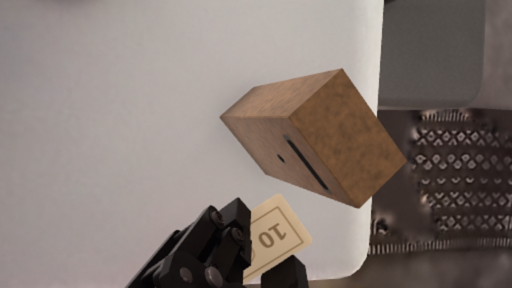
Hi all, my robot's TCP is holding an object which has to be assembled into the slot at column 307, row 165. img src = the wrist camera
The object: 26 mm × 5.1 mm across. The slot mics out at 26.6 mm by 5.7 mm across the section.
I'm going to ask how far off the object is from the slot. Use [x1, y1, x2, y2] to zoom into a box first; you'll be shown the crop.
[220, 98, 410, 288]
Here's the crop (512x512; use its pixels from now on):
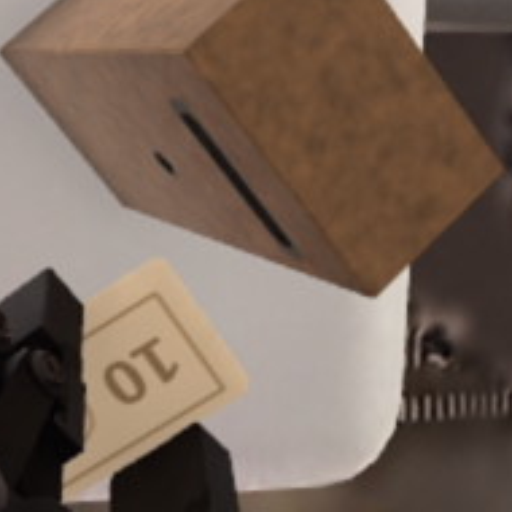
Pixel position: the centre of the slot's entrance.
(236, 181)
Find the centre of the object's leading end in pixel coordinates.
(208, 321)
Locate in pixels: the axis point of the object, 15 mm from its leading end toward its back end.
(124, 373)
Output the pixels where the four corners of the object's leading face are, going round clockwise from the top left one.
(161, 250), (249, 376), (255, 391), (164, 263)
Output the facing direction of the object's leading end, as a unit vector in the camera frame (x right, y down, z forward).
[0.83, -0.54, -0.11]
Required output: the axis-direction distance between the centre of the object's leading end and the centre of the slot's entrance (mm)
16.2
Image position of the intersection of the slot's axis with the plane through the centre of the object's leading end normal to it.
(157, 255)
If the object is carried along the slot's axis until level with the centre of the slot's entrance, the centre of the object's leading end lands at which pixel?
(284, 248)
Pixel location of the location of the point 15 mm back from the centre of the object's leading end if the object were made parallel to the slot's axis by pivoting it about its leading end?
(135, 391)
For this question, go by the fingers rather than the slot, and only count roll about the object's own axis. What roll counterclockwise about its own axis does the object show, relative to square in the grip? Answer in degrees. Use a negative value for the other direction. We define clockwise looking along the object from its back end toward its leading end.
+2
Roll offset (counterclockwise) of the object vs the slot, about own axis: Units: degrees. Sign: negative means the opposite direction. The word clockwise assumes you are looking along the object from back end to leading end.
-2
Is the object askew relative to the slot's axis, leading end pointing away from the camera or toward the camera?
Toward
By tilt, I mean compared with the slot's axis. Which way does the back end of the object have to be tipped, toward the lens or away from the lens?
Toward the lens
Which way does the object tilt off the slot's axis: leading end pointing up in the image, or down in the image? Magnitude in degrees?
11° down
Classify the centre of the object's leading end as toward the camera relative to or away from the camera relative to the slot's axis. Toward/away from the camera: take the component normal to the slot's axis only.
Away
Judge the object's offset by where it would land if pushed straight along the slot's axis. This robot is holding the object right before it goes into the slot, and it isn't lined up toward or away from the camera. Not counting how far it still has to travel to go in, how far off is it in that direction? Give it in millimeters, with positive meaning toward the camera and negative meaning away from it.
-7.6 mm
